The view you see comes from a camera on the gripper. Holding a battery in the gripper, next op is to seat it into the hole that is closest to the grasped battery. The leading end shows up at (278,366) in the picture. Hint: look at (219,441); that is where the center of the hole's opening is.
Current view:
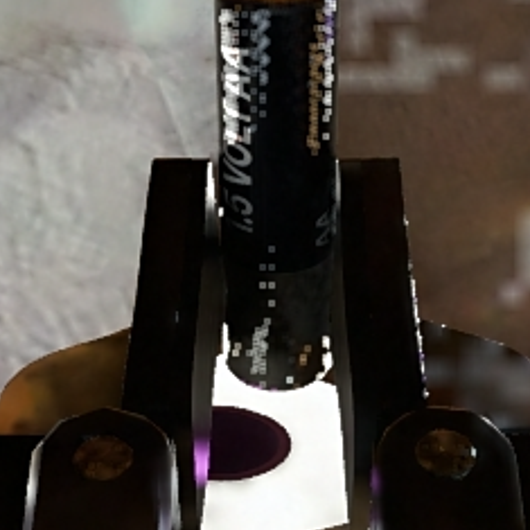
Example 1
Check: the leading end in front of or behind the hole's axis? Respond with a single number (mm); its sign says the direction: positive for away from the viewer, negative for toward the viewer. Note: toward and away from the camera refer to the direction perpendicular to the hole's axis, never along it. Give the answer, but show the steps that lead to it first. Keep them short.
Leading end at (278,366), hole at (219,441)
Gap along the axis ≈ 11.7 mm
Pushed straight in, it lands at (273,451)
Its miss has a component of 7.2 px toward the viewer
Scale that way ≈ 4.0 px/mm
Offset = 7.2 / 4.0 = 1.8 mm
Answer: -1.8

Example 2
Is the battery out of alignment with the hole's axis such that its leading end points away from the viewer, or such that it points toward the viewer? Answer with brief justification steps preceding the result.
If it were straight, the battery would be seen about 64° from end-on
It's seen about 53° from end-on
Its tail end leans 64 - 53 = 11° toward the viewer, so its leading end points away from the viewer
Answer: away

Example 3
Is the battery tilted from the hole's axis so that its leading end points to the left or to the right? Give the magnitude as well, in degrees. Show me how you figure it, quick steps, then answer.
Leading end at (278,366)
30 mm back along its center line: (286,147)
If it were straight, that would be at (292,129)
The difference has a component of 5.9 px to the left
At about 8.91 px/mm, that's 5.9 / 8.91 = 0.7 mm
Its tail end leans asin(0.7 / 30) = 1° that way, so its leading end points to the right
Answer: right, 1°

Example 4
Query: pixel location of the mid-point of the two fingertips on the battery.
(277,220)

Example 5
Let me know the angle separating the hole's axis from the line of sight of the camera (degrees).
61°

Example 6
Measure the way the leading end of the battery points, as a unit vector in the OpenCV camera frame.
[-0.02, 0.87, 0.50]
